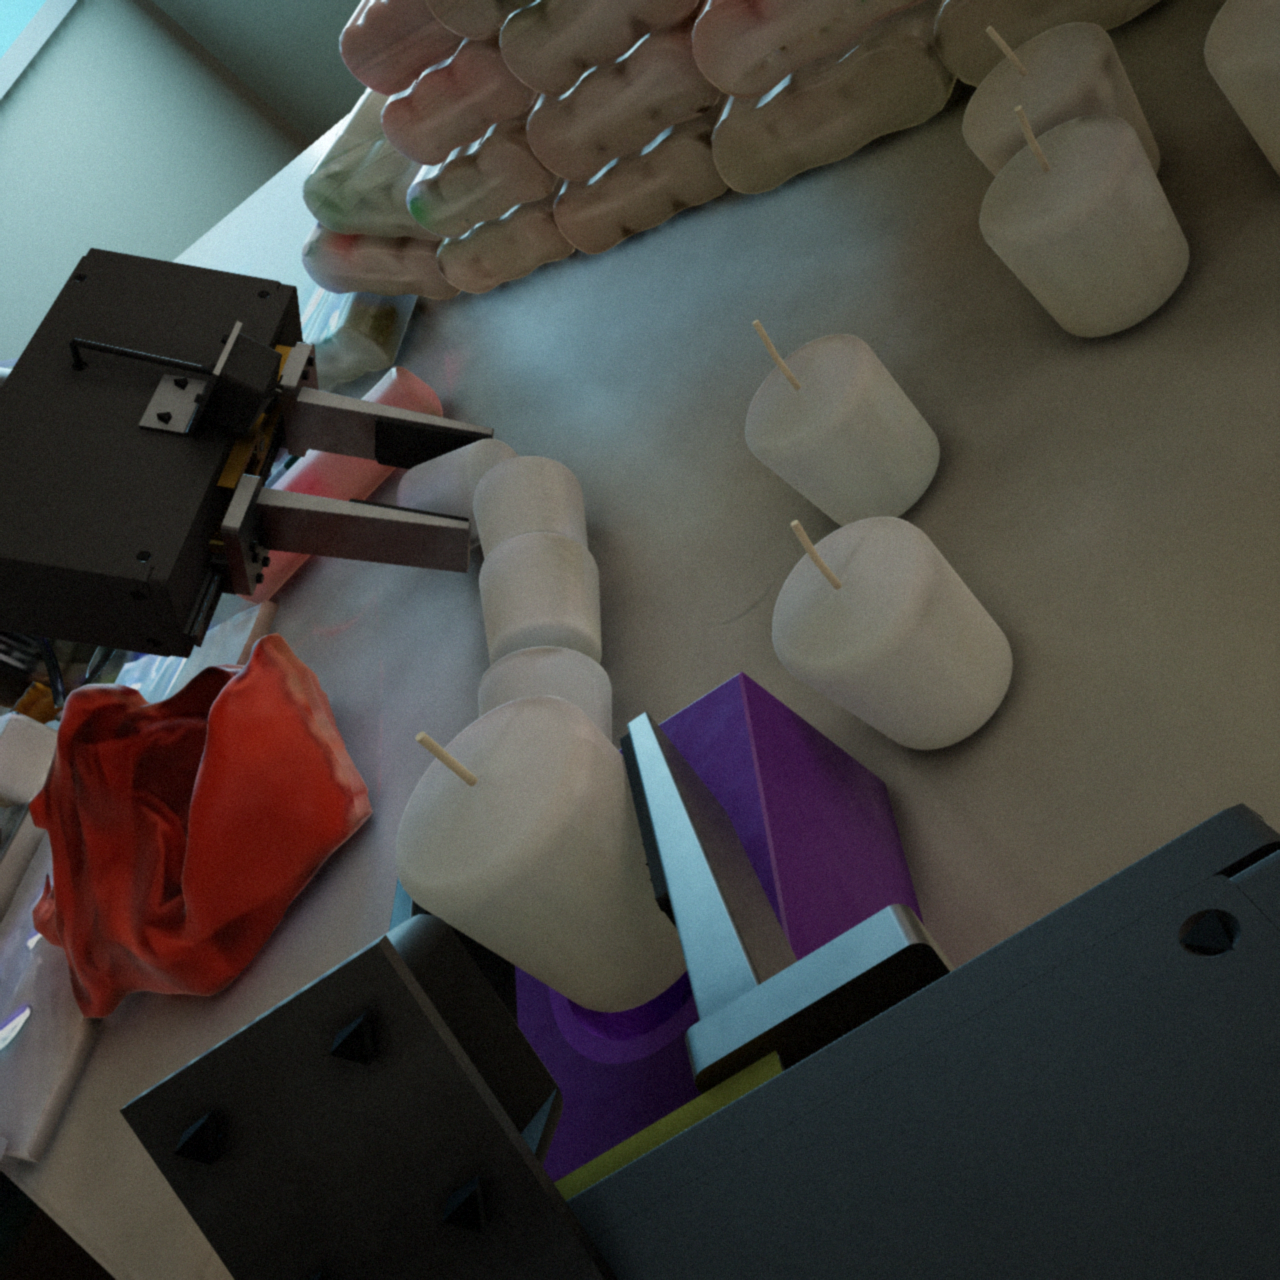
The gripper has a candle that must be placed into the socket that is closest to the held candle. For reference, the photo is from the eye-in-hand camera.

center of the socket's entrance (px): (640, 931)
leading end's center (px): (640, 923)
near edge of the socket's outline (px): (708, 968)
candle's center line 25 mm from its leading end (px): (551, 848)
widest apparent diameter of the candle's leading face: 199 px
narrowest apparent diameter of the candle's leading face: 132 px
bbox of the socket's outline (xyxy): [563, 831, 724, 1040]
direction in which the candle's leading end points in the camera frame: [0.58, 0.61, 0.54]
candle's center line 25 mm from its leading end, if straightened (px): (537, 867)
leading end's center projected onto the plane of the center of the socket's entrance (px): (664, 936)
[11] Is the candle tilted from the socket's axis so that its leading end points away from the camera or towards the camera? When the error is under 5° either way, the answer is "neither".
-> neither
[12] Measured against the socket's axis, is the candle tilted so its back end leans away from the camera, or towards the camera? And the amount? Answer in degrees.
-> 1° towards
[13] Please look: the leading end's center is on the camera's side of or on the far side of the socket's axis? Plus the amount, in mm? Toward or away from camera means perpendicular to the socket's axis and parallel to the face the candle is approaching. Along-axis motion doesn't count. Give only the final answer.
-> 6.3 mm to the camera's side
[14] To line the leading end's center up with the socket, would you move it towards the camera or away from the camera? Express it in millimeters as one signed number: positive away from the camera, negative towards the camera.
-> 6.3
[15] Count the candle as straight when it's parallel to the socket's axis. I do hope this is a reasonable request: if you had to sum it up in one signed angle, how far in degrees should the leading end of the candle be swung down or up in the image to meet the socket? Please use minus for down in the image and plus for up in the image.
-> +9°
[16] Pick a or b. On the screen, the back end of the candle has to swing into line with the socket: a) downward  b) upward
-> a
